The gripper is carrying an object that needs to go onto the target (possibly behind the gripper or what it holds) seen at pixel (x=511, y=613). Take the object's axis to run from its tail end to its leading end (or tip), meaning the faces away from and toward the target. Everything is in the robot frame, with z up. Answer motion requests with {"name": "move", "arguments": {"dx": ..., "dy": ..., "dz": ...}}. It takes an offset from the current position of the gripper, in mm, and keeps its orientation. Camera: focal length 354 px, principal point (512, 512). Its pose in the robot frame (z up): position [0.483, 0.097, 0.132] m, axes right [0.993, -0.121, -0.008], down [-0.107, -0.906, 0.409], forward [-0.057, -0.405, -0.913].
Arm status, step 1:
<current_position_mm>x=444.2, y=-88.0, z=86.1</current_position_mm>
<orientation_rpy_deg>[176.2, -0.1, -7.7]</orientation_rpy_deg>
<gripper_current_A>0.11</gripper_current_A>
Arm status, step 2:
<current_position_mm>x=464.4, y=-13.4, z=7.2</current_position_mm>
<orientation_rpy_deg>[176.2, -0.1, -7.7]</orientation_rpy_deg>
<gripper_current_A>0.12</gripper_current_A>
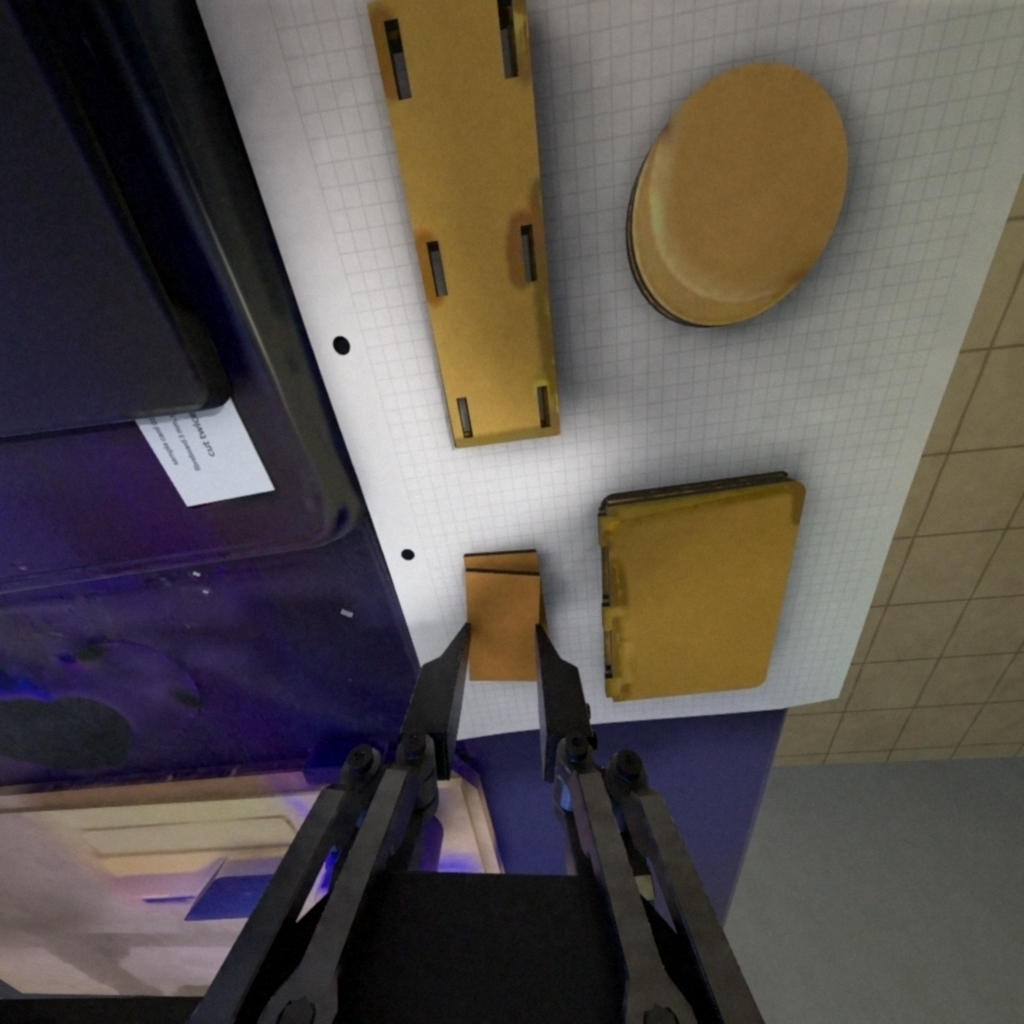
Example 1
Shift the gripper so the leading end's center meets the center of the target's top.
{"name": "move", "arguments": {"dx": 3.9, "dy": 6.5, "dz": -1.1}}
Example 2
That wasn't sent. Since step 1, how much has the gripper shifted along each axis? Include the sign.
x=20.2, y=74.6, z=-78.9
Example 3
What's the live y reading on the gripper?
-13.4 mm
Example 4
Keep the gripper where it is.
{"name": "move", "arguments": {"dx": 0.0, "dy": 0.0, "dz": 0.0}}
